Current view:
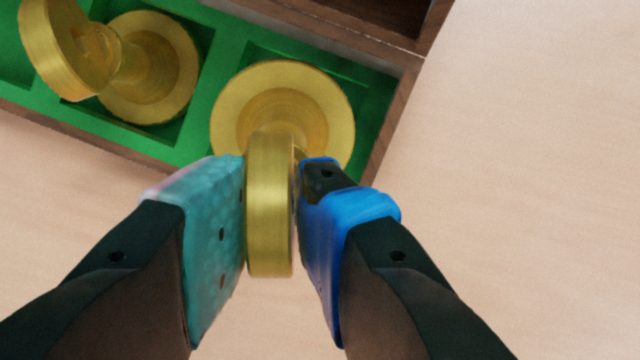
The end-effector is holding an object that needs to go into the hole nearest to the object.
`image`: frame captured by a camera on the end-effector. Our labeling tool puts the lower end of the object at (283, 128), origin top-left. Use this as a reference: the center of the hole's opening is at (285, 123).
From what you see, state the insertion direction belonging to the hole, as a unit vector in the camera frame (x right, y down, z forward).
[0.08, -0.08, 0.99]
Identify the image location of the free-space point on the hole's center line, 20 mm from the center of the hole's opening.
(275, 122)
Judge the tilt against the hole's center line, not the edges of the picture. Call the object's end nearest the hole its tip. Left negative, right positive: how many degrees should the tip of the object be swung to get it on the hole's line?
6°
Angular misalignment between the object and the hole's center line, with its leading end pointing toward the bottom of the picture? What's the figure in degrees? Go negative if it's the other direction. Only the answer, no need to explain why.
-14
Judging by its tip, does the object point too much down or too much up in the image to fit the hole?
up
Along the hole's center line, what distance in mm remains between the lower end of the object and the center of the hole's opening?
Can't tell exactly from nearly end-on: roughly 24 to 45 mm. A side view would settle it.
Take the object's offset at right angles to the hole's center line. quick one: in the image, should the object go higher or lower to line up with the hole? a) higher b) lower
a
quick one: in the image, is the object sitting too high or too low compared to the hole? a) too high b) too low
b
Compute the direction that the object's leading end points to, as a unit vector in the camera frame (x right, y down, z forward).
[-0.02, -0.33, 0.95]
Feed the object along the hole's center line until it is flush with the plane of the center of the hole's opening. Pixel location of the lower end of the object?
(296, 128)
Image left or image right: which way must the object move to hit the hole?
Image left
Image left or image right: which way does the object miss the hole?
Image right
